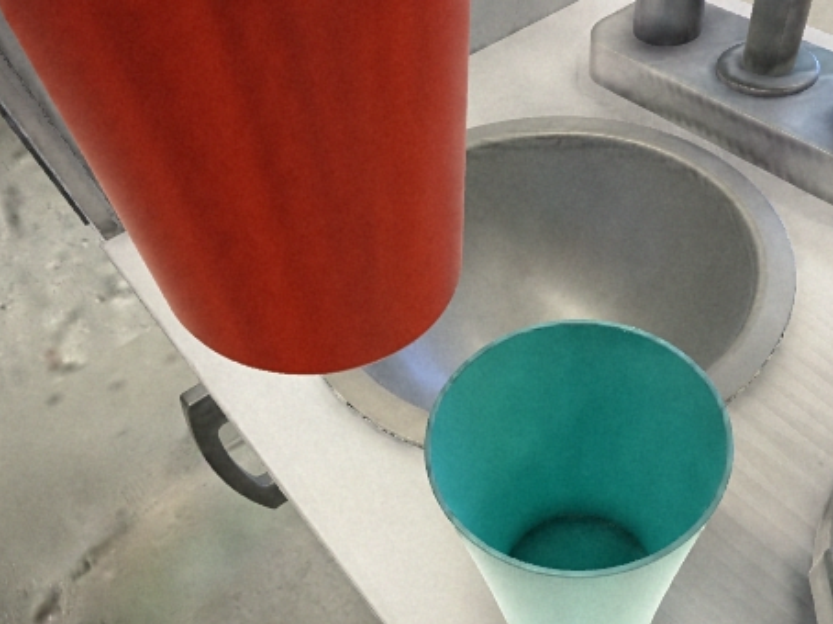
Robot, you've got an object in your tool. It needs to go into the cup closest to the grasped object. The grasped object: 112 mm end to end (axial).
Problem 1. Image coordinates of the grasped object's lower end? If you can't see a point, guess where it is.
x=319, y=263
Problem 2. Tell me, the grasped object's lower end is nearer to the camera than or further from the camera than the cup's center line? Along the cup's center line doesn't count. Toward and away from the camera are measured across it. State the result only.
further
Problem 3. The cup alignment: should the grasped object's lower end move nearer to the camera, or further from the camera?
nearer
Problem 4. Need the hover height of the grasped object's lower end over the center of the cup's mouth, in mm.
34.5
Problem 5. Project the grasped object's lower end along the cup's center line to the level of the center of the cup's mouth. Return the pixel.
x=388, y=425
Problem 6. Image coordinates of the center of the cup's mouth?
x=576, y=431
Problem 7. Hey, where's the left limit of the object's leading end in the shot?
x=166, y=277
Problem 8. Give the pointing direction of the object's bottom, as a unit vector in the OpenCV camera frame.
[-0.10, 0.48, 0.87]
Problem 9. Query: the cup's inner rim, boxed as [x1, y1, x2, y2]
[431, 323, 727, 569]
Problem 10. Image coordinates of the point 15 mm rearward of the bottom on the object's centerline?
x=293, y=156
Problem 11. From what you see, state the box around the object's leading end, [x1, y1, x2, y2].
[167, 167, 461, 381]
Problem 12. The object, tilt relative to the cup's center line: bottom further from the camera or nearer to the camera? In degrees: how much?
6.6 degrees further
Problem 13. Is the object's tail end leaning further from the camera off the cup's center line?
no
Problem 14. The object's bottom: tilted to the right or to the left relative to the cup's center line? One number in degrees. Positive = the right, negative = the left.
-8.8
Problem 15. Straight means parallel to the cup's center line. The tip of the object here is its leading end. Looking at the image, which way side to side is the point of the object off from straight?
Left
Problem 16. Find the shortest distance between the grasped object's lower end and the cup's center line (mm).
30.6
